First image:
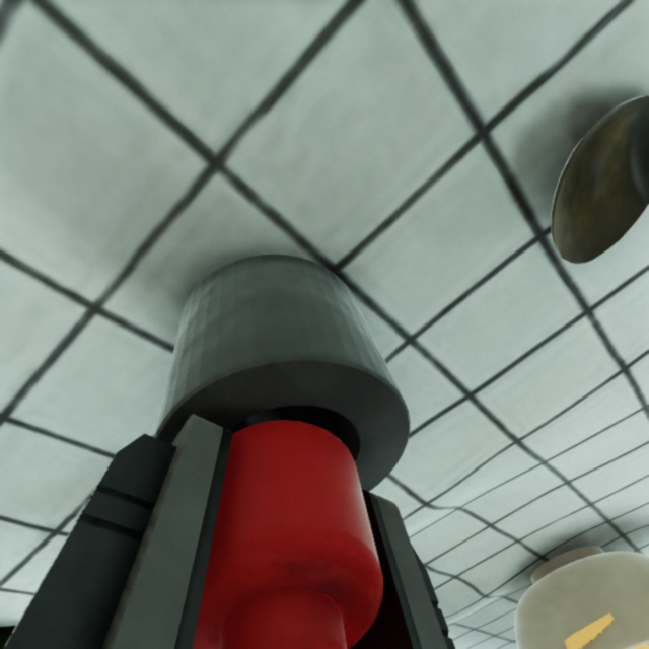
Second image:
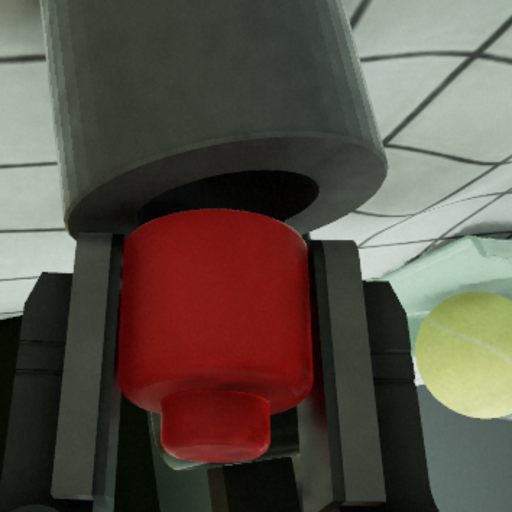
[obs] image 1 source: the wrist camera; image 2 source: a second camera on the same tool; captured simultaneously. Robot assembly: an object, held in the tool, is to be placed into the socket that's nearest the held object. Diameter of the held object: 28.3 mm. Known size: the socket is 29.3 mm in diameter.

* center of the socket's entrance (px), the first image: (289, 457)
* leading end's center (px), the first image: (280, 482)
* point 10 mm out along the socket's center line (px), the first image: (295, 504)
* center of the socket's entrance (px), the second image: (227, 208)
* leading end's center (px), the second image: (214, 250)
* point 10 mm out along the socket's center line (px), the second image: (238, 269)
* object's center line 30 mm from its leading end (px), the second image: (214, 449)
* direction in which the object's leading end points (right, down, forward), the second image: [0.02, -0.87, 0.50]
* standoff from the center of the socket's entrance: 7 mm
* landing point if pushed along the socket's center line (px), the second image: (207, 210)
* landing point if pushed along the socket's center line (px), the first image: (277, 451)

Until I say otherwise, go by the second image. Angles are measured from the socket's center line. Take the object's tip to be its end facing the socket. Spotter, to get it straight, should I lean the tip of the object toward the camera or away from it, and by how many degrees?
Toward the camera, 10°

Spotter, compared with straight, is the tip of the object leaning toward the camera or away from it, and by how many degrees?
Away from the camera, 10°

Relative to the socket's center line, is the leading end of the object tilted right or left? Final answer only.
right

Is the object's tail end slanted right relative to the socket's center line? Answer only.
no
